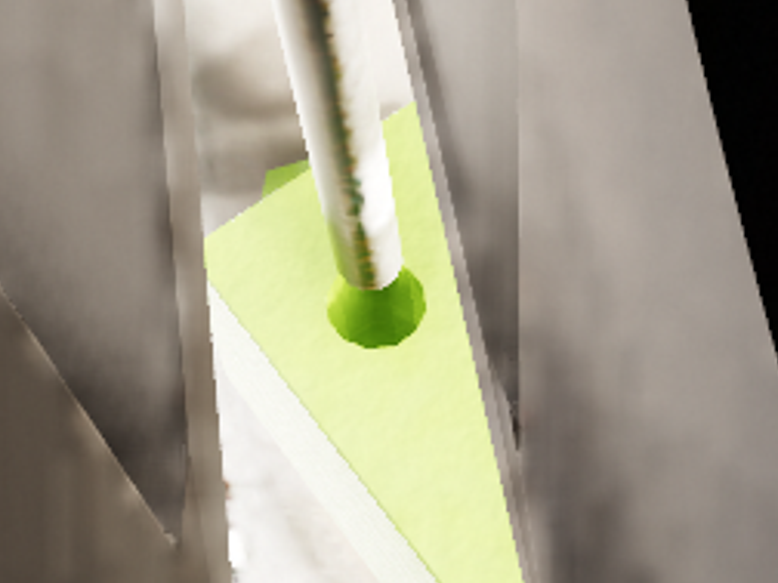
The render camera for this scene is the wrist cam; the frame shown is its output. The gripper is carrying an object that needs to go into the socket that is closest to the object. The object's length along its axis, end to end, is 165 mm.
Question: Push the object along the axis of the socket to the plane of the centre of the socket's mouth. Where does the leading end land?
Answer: [371, 274]

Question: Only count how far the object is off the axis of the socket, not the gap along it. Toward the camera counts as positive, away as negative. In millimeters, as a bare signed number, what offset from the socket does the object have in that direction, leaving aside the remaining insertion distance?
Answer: -3.4

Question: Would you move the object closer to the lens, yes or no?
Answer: Yes

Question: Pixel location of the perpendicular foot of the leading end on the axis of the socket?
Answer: [373, 288]

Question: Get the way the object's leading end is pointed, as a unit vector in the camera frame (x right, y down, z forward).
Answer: [0.20, 0.52, 0.83]

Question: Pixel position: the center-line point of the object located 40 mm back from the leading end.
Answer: [333, 81]

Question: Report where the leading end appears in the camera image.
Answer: [369, 259]

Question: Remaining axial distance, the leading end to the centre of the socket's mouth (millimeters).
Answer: 3.4 mm

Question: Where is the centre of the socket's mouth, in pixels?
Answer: [375, 303]

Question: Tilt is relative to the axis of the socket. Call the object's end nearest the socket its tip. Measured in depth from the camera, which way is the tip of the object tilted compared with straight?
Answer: Away from the camera

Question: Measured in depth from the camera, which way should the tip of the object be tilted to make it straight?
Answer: Toward the camera

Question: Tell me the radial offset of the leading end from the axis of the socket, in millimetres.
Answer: 3.4 mm
